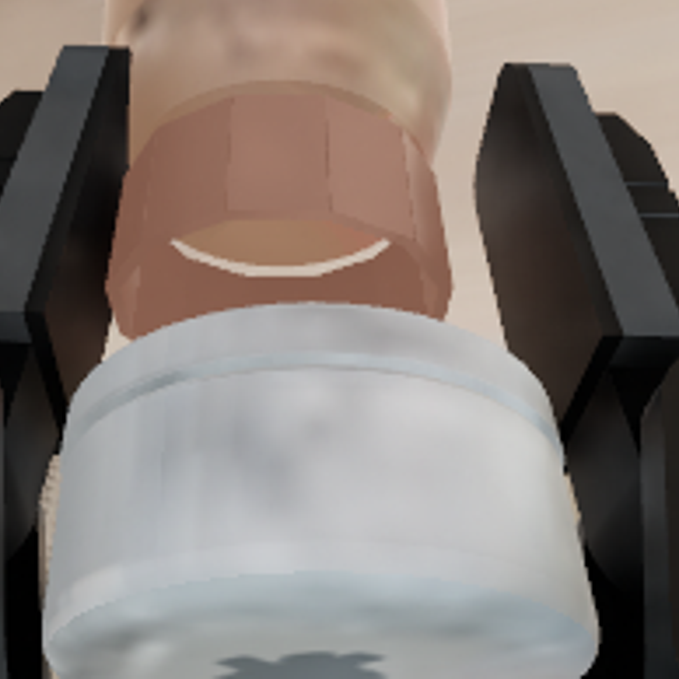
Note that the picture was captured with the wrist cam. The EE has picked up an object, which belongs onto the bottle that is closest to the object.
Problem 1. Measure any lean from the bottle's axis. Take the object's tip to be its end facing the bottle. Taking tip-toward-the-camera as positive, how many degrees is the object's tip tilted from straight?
-4 degrees
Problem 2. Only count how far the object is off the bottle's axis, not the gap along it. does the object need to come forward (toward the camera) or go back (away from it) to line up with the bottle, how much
back, 3.9 mm
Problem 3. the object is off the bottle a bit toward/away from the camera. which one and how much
toward, 3.9 mm
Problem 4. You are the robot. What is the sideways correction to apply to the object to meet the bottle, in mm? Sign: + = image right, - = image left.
-2.8 mm
